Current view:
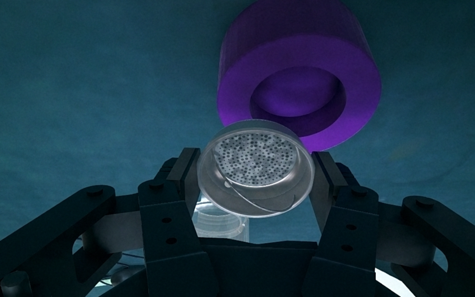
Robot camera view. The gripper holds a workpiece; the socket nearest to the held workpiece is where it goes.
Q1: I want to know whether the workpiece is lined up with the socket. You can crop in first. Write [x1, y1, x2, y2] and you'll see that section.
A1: [140, 0, 420, 280]
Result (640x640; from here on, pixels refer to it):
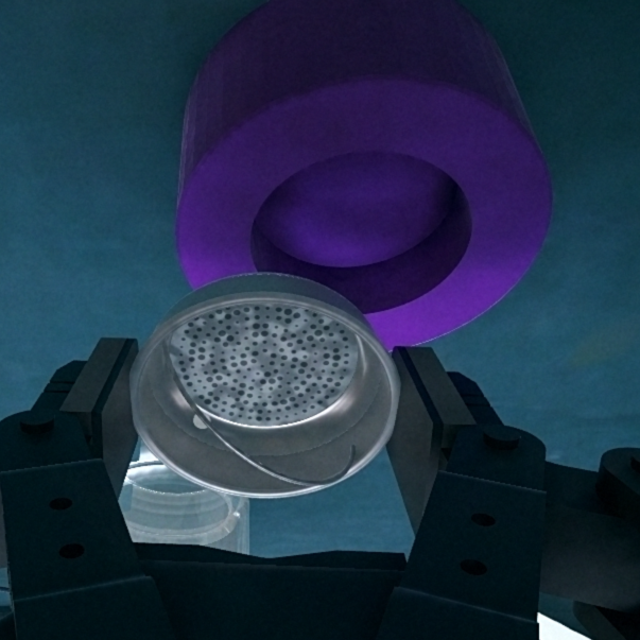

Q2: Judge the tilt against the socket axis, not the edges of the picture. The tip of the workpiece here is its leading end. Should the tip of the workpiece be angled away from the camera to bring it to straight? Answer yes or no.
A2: no

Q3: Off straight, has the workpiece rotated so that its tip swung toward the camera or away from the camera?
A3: Away from the camera

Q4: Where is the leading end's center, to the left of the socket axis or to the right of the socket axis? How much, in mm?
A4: 23.3 mm left

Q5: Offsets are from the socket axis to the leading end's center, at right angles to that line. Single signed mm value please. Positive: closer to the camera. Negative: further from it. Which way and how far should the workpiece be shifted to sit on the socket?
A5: -11.0

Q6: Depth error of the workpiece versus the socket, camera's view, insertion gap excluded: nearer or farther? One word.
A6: nearer
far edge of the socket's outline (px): (361, 314)
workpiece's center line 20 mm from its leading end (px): (262, 425)
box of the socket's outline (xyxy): [249, 150, 472, 315]
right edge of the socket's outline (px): (471, 230)
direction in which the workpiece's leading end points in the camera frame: [0.04, -0.61, 0.79]
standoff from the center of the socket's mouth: 42.9 mm
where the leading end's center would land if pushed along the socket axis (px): (259, 217)
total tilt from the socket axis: 12 degrees
